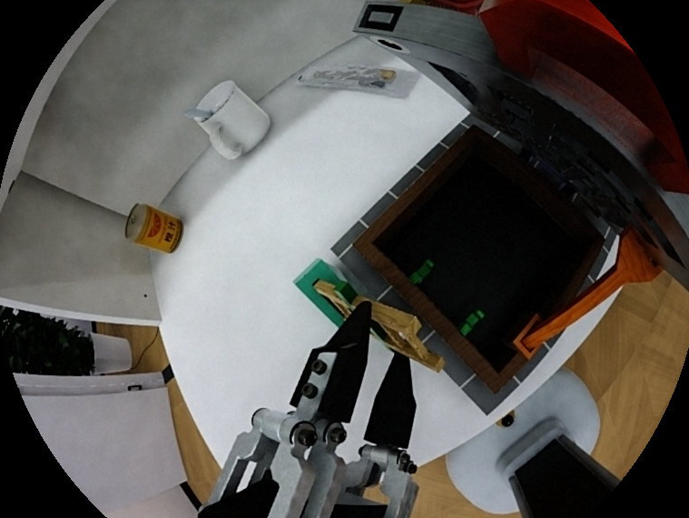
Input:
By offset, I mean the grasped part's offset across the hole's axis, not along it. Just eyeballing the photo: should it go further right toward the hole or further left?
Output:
It should go further right.
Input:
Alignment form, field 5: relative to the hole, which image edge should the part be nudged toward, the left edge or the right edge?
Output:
Right edge
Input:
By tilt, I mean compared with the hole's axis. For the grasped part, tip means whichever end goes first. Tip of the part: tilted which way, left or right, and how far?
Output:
11° to the left
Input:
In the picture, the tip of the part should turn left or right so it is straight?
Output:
right
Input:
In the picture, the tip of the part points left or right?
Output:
left
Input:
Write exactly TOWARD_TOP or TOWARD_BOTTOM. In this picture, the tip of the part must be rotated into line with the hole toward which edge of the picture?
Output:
TOWARD_BOTTOM
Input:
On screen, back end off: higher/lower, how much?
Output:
Lower, 2°
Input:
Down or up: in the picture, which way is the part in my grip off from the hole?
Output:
up
